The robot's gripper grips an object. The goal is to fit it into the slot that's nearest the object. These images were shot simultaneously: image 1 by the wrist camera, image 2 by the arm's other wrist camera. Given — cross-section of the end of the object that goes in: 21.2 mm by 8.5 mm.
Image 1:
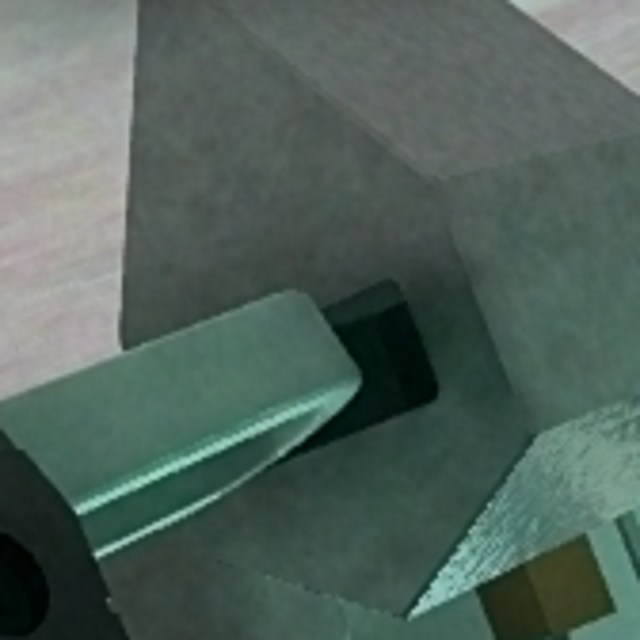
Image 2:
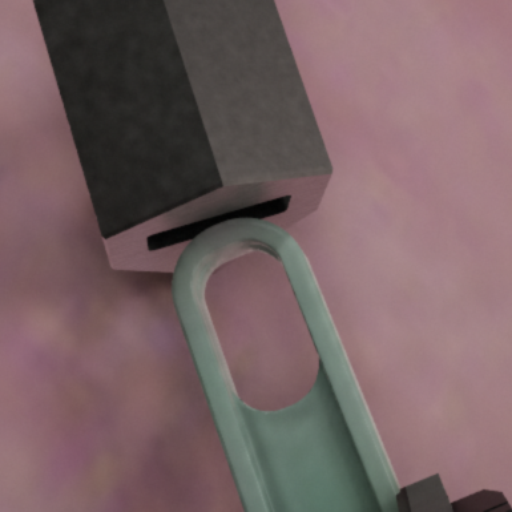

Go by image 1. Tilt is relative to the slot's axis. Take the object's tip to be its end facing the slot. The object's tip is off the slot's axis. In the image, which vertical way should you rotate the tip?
Down
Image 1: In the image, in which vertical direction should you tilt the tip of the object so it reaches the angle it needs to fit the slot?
Down
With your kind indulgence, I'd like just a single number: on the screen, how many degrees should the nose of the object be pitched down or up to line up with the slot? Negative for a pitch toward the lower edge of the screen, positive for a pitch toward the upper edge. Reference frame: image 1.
-4°
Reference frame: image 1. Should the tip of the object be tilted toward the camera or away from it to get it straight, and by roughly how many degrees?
Away from the camera, 2°
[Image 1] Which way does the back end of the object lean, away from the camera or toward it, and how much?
Away from the camera, 2 degrees.
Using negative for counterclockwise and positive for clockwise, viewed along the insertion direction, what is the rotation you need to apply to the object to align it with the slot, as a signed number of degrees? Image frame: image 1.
+13°
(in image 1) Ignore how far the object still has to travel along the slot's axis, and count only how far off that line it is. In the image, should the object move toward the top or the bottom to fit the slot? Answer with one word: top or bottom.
bottom
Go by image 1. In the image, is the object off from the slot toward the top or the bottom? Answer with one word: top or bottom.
top
